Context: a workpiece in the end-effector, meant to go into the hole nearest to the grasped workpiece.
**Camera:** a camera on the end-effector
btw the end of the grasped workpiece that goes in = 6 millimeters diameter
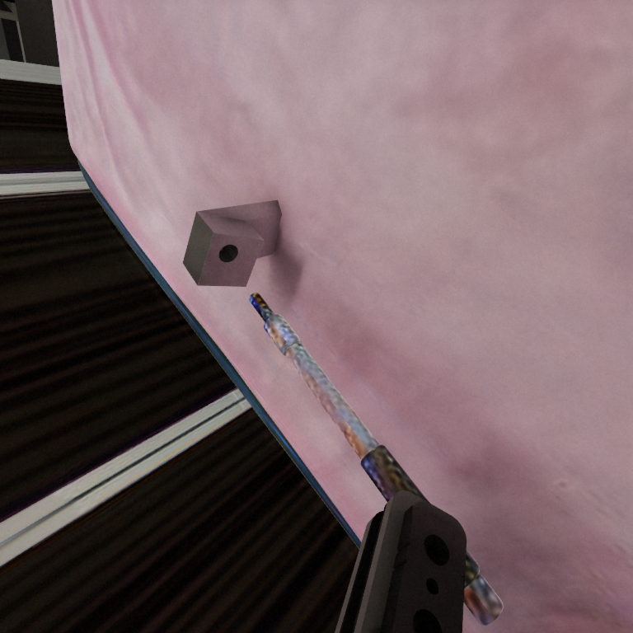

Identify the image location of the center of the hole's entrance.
(228, 253)
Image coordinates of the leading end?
(253, 296)
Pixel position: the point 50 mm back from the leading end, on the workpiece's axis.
(308, 370)
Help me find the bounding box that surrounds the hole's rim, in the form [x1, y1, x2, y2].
[218, 244, 238, 262]
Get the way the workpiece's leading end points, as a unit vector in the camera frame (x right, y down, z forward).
[-0.56, -0.64, 0.53]
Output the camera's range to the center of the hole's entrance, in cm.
19.1 cm
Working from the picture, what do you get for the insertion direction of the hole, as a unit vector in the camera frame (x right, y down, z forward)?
[-0.57, -0.62, 0.54]
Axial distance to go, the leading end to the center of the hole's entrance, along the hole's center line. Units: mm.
34 mm
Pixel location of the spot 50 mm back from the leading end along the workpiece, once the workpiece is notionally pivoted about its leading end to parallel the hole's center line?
(310, 368)
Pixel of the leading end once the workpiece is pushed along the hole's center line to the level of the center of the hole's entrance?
(224, 259)
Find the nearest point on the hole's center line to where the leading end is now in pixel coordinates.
(258, 289)
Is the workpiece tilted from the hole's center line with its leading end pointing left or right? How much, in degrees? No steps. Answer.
right, 1°
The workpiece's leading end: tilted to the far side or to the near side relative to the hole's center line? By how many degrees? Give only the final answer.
near side, 1°
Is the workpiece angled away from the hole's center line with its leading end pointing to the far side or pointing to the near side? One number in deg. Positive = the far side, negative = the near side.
-1
